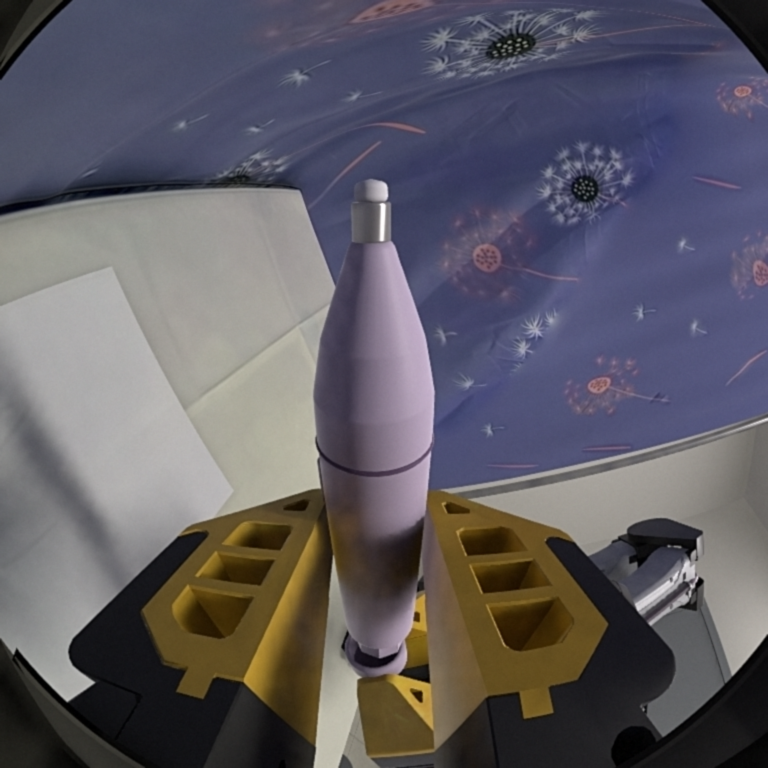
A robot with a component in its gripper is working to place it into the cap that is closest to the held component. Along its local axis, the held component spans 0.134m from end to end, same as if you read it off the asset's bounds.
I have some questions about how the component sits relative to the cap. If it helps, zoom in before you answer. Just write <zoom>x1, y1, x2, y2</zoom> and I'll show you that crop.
<zoom>300, 520, 460, 680</zoom>
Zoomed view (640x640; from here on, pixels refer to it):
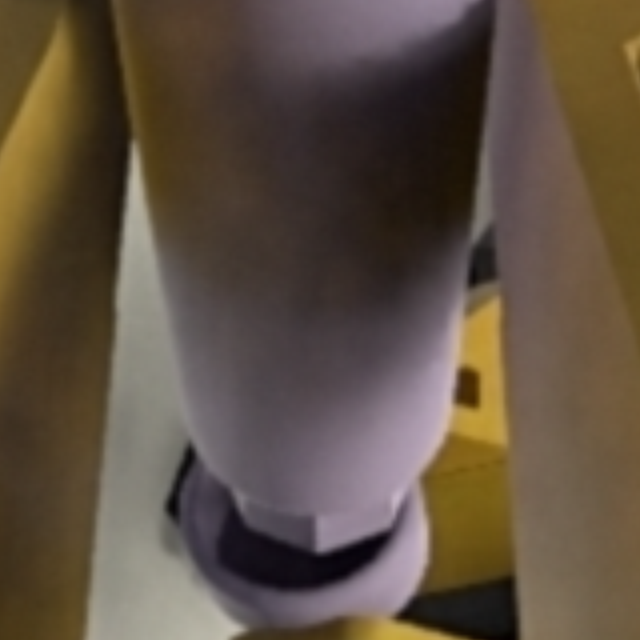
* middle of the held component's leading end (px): (319, 468)
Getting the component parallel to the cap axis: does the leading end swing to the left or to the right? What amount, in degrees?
right, 5 degrees
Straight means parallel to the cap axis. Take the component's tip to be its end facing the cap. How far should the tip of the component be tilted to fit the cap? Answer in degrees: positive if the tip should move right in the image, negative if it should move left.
+5°
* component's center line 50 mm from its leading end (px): (310, 158)
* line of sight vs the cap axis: 25 degrees
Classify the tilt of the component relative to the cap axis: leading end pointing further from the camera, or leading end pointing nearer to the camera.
further
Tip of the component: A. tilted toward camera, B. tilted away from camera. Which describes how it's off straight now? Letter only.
B
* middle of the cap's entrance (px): (297, 500)
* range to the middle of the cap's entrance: 14.6 cm
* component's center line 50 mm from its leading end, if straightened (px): (230, 145)
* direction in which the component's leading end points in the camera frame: [0.00, 0.88, 0.48]
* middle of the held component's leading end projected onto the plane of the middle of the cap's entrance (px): (321, 476)
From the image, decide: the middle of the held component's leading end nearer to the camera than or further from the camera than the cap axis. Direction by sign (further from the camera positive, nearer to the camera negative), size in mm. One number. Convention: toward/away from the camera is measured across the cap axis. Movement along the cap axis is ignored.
2
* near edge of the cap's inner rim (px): (324, 588)
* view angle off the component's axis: 24 degrees
